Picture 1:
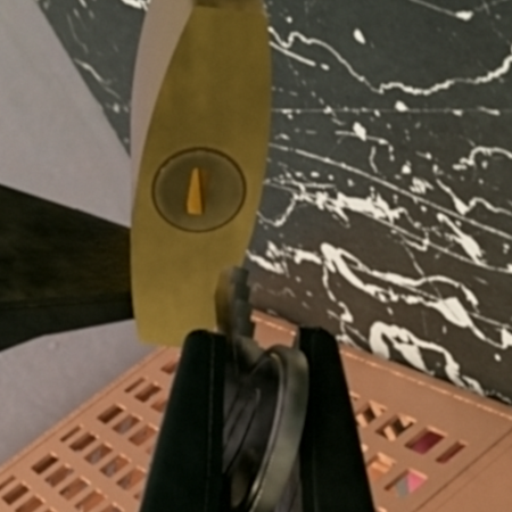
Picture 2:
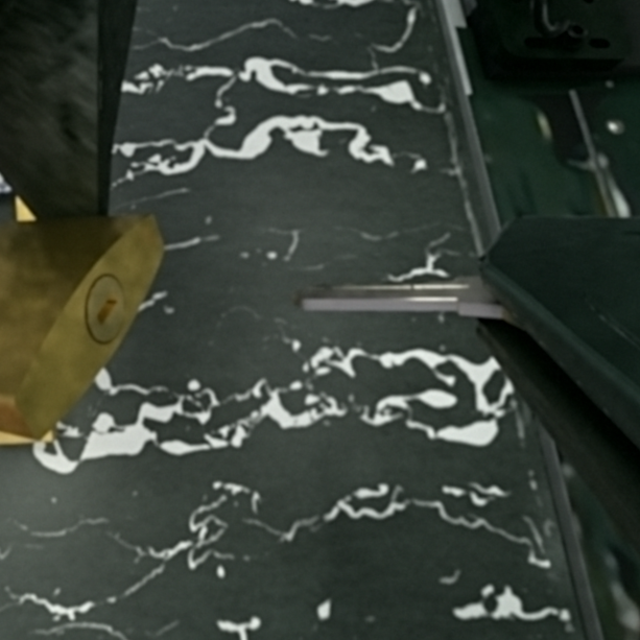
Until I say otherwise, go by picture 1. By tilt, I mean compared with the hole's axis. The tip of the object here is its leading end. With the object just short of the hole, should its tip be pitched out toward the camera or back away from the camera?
Out toward the camera

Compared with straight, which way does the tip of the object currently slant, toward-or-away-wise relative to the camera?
Away from the camera

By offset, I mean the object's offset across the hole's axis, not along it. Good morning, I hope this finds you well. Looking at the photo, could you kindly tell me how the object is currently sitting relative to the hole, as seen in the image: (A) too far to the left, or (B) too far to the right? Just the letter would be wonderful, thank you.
B

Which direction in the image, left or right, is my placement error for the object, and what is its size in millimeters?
Right, 2.1 mm

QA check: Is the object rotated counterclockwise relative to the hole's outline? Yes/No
No

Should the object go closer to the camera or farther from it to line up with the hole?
Farther

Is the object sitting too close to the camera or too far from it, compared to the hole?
Too close

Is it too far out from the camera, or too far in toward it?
Too far in toward the camera, 4.9 mm.

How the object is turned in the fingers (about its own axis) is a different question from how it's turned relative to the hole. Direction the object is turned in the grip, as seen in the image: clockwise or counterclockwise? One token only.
clockwise
